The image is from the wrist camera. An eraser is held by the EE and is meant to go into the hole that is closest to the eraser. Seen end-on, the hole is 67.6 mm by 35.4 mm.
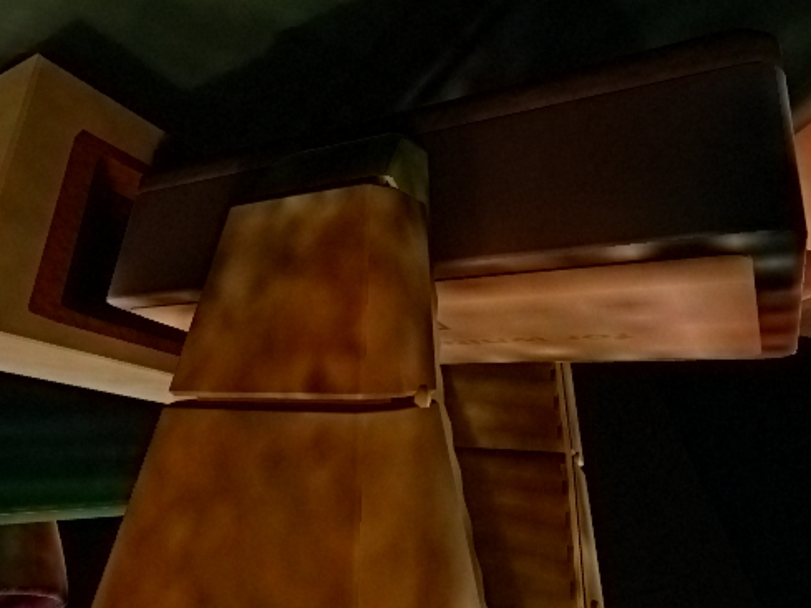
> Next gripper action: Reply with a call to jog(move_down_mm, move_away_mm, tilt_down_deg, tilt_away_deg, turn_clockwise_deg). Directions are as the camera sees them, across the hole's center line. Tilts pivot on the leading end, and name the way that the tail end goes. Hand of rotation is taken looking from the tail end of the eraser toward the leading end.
jog(-2.0, -2.5, -5, 0, 0)

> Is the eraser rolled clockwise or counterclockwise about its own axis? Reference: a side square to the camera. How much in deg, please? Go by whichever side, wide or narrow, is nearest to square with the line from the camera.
24.0 deg clockwise
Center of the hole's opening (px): [208, 278]
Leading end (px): [224, 282]
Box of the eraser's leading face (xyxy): [100, 172, 309, 368]
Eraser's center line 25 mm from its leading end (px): [304, 274]
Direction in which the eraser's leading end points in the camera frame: [-0.89, 0.09, 0.45]
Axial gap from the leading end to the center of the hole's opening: 2.4 mm
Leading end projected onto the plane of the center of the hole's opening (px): [218, 284]
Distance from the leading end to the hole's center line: 3.2 mm
